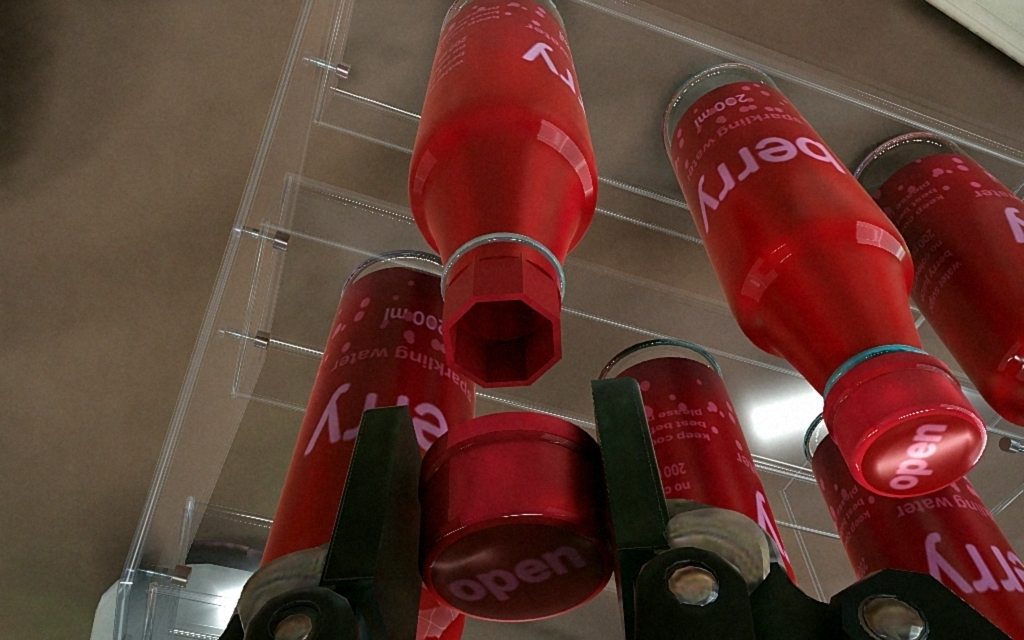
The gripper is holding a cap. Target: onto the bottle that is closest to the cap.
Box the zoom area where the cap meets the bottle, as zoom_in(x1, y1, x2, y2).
zoom_in(280, 240, 680, 640)
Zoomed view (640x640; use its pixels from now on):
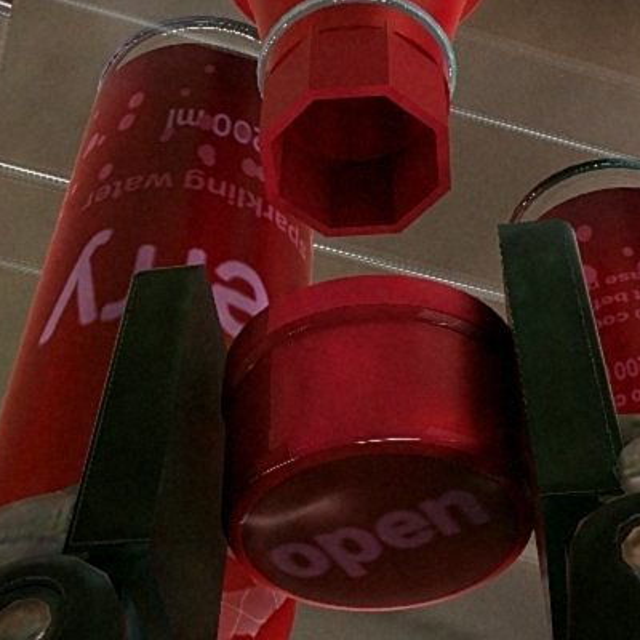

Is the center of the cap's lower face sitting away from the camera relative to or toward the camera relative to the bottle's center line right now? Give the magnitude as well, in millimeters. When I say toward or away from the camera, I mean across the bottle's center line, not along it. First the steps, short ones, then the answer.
Leading end at (373, 377), bottle at (355, 164)
Gap along the axis ≈ 33.3 mm
Pushed straight on, it lands at (370, 166)
Its miss has a component of 2.5 px away from the camera
Scale that way ≈ 6.59 px/mm
Offset = 2.5 / 6.59 = 0.4 mm
Answer: away, 0.4 mm

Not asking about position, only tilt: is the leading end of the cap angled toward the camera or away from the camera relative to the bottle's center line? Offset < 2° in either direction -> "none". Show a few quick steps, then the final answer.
If it were straight, the cap would be seen about 48° from end-on
It's seen about 52° from end-on
Its tail end leans 52 - 48 = 4° away from the camera, so its leading end points toward the camera
Answer: toward

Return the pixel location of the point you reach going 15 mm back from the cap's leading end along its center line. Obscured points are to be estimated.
(380, 512)

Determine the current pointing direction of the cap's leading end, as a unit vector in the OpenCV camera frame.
[-0.04, -0.64, 0.76]

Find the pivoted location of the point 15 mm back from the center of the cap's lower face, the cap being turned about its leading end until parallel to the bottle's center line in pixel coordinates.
(374, 505)
